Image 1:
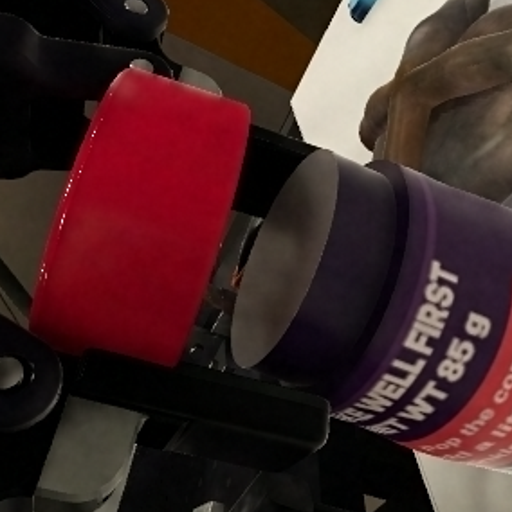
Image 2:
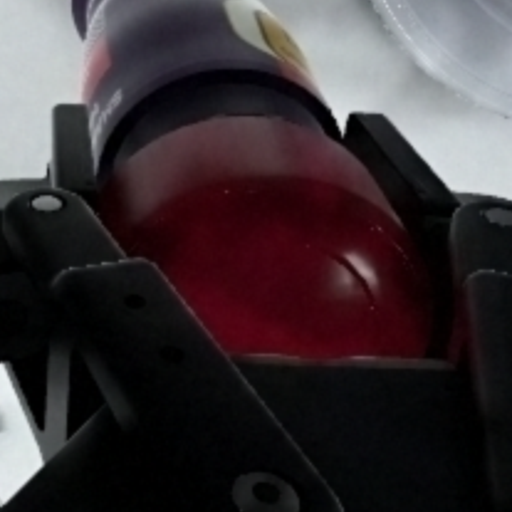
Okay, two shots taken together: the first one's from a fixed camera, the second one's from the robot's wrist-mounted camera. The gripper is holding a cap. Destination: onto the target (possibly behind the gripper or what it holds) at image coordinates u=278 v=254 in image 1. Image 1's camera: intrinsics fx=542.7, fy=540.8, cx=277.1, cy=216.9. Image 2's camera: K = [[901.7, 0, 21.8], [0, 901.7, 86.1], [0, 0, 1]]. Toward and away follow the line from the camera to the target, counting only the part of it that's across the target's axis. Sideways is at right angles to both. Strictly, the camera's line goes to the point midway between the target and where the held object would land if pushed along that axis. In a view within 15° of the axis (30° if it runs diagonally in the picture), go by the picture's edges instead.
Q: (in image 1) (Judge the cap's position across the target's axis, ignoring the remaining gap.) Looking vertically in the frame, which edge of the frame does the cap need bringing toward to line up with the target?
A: The top edge
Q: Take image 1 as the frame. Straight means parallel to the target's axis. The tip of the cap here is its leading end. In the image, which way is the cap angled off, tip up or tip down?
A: Tip up
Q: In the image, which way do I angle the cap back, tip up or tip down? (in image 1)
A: Tip down
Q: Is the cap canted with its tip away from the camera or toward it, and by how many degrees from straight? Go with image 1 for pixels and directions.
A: Tip toward the camera, 2.9°
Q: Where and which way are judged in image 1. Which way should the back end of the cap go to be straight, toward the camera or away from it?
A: Toward the camera, by 2.9°.
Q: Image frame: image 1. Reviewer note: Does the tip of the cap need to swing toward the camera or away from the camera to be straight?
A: The tip needs to swing 2.9° away from the camera.
